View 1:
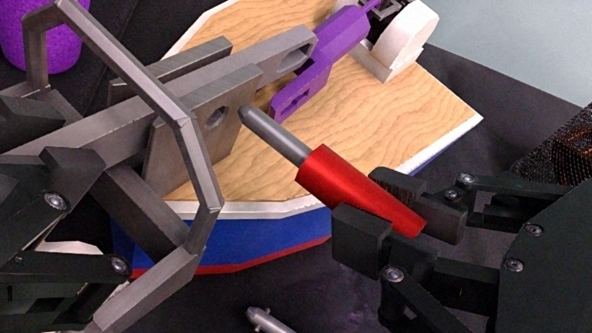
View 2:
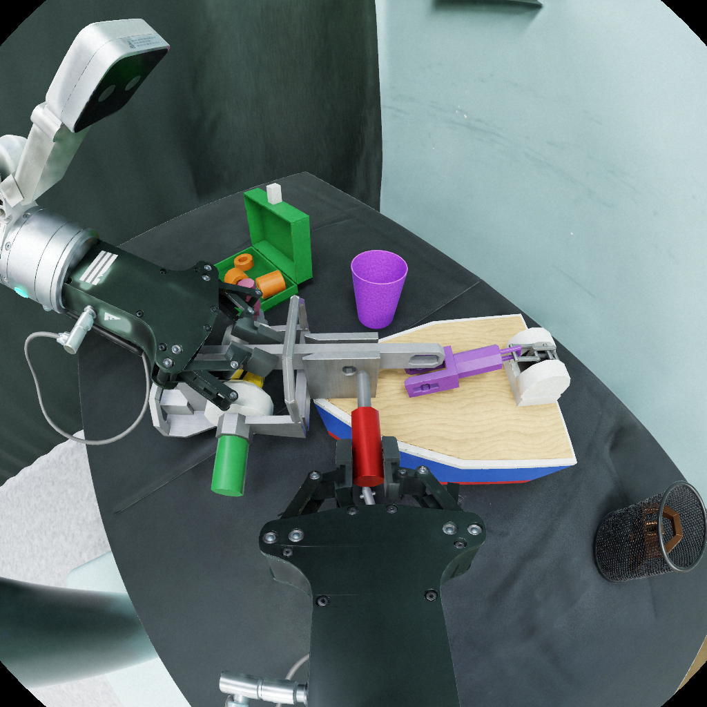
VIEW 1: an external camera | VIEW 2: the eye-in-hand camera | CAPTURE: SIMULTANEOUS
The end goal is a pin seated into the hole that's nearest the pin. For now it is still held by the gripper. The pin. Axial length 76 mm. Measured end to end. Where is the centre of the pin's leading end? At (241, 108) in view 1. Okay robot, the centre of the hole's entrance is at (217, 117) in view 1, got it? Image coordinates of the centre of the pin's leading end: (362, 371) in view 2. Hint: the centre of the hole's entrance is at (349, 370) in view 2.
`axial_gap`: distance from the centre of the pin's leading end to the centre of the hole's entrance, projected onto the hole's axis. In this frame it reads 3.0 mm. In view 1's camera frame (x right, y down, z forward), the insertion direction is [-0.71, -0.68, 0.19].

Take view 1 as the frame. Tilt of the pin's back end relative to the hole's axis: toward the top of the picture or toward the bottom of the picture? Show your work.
Leading end at (241, 108)
50 mm back along its center line: (348, 192)
If it were straight, that would be at (340, 203)
The difference has a component of 12.6 px toward the top of the picture
At about 2.94 px/mm, that's 12.6 / 2.94 = 4.3 mm
Its back end leans asin(4.3 / 50) = 5° that way, so its leading end points toward the bottom of the picture
Final answer: up
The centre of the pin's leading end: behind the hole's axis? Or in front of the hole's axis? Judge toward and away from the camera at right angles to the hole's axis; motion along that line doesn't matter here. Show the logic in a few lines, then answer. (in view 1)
View 1: leading end at (241, 108), hole at (217, 117)
View 2: leading end at (362, 371), hole at (349, 370)
Let g be the gap along the axis, d the offset away from view 1's camera, and s the offset downward in view 1
s ≈ -8.3 mm
In view 1 it looks 4.0 mm out along the axis: 0.93 g + 0.37 d + 0.01 s = 4.0
In view 2 it looks 8.6 mm across the axis (right is positive): 0.64 d - 0.77 s = 8.6
Solving: g = 3.0 mm, d = 3.5 mm
Final answer: behind
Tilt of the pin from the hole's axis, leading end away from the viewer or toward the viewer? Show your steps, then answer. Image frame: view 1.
If it were straight, the pin would be seen about 70° from end-on
It's seen about 64° from end-on
Its back end leans 70 - 64 = 6° toward the viewer, so its leading end points away from the viewer
Final answer: away
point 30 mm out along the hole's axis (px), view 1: (275, 174)
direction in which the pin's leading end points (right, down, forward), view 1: [-0.75, -0.60, 0.28]
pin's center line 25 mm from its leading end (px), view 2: (364, 402)
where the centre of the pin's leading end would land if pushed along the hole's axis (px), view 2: (362, 368)
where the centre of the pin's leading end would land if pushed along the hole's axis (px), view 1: (235, 103)
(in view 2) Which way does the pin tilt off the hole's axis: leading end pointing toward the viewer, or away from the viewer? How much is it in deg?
7° away
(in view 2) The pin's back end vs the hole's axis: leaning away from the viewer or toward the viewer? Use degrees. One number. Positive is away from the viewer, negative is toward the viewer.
-7
